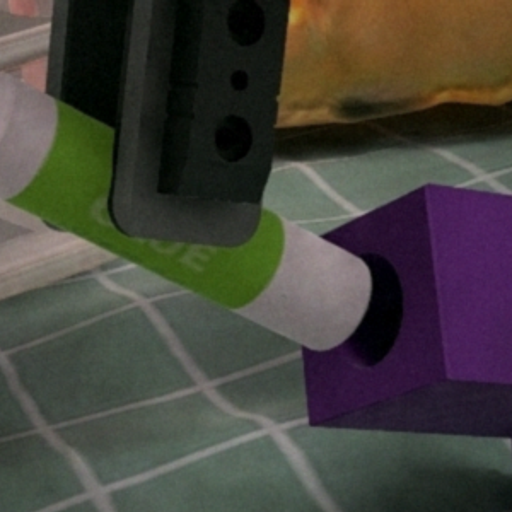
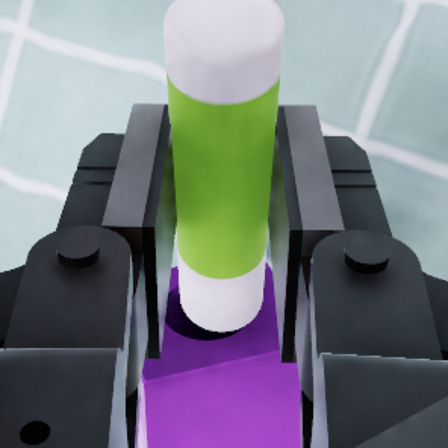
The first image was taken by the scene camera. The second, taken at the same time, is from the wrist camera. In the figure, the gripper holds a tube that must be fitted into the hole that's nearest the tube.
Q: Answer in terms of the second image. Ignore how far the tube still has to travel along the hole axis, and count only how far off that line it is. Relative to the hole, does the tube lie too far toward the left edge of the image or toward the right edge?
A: It lies too far toward the right edge.

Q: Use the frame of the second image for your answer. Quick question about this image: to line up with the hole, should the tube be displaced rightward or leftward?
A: It should be displaced leftward.

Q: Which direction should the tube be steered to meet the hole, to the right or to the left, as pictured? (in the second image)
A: It should be steered to the left.

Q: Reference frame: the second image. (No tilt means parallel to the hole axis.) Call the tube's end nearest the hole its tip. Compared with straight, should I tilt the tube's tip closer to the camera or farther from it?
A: Closer to the camera.

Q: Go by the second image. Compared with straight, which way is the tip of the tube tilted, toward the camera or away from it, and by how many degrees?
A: Away from the camera, 17°

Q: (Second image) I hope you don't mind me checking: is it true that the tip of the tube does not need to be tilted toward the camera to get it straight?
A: No
